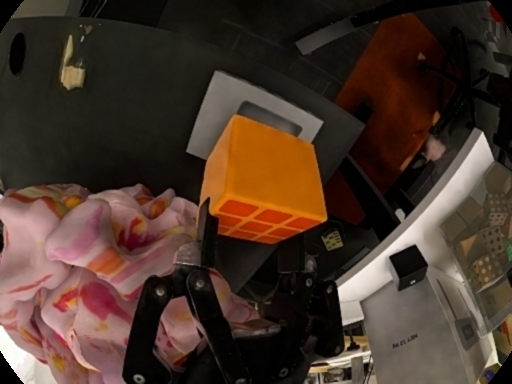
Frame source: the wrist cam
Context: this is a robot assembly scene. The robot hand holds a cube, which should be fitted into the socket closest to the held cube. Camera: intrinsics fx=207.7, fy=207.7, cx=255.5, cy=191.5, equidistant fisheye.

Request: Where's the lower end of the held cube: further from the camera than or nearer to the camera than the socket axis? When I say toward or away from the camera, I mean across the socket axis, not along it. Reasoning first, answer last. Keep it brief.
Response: Leading end at [256, 151], socket at [258, 139]
Gap along the axis ≈ 43.2 mm
Pushed straight in, it lands at [258, 133]
Its miss has a component of 6.0 px nearer to the camera
Scale that way ≈ 1.05 px/mm
Offset = 6.0 / 1.05 = 5.7 mm
Answer: nearer
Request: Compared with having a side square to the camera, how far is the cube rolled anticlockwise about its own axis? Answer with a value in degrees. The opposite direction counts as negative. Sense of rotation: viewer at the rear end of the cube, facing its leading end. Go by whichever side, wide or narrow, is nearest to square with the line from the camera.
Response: -21
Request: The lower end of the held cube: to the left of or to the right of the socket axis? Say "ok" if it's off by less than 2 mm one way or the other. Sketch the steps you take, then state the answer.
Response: Leading end at [256, 151], socket at [258, 139]
Gap along the axis ≈ 43.2 mm
Pushed straight in, it lands at [258, 133]
Its miss has a component of 0.8 px to the left
Scale that way ≈ 1.12 px/mm
Offset = 0.8 / 1.12 = 0.7 mm
Answer: ok
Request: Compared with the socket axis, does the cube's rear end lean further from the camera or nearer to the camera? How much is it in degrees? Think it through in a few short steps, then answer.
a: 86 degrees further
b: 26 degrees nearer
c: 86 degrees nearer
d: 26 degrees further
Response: If it were straight, the cube would be seen about 23° from end-on
It's seen about 49° from end-on
Its rear end leans 49 - 23 = 26° further from the camera, so its leading end points nearer to the camera
Answer: d
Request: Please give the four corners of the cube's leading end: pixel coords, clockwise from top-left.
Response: [229, 110], [312, 142], [275, 181], [207, 161]
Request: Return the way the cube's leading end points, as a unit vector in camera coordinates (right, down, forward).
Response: [0.06, -0.86, 0.50]
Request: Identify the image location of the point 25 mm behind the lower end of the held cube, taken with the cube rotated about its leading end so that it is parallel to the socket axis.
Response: [255, 167]
